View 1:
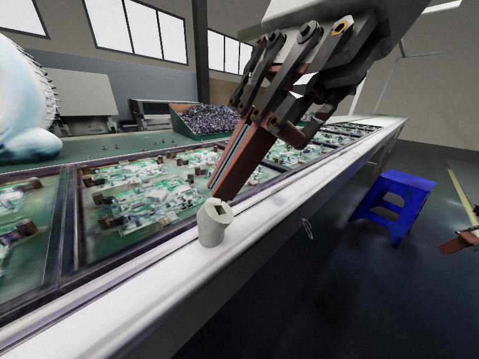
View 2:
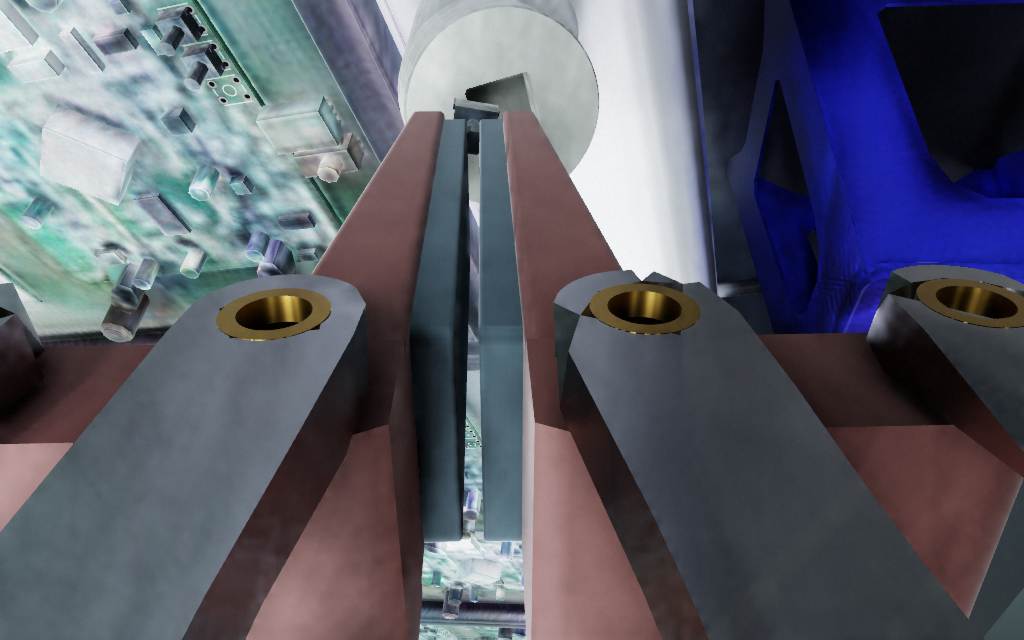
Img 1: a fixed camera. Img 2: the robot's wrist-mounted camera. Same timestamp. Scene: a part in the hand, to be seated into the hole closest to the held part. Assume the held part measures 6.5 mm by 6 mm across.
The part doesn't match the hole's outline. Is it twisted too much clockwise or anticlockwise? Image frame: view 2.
clockwise
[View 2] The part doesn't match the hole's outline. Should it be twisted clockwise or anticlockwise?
anticlockwise
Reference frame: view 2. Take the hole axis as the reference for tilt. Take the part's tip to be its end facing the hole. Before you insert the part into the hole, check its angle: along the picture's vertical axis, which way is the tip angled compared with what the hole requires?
Up
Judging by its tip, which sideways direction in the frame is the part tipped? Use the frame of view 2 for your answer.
Right
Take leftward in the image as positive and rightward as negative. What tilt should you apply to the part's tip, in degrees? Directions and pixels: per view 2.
9°
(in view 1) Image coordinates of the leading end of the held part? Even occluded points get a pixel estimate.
(222, 200)
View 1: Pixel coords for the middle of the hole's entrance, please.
(220, 209)
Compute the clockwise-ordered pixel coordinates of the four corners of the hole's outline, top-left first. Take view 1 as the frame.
(213, 205), (221, 205), (226, 213), (218, 214)
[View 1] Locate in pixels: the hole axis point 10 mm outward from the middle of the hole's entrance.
(226, 202)
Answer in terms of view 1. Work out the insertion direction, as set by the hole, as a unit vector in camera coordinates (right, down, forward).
[-0.58, 0.71, 0.40]
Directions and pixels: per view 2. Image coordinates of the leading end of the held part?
(474, 119)
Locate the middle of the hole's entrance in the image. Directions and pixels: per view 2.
(504, 111)
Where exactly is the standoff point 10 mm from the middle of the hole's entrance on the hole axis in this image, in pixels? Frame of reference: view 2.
(517, 126)
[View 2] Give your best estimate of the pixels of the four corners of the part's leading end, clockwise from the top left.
(454, 97), (499, 104), (493, 140), (449, 133)
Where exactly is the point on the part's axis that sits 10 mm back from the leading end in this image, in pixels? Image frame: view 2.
(473, 141)
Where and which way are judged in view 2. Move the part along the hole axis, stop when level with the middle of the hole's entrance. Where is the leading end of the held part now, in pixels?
(468, 110)
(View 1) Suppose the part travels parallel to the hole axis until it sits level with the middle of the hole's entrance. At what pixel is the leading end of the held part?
(218, 205)
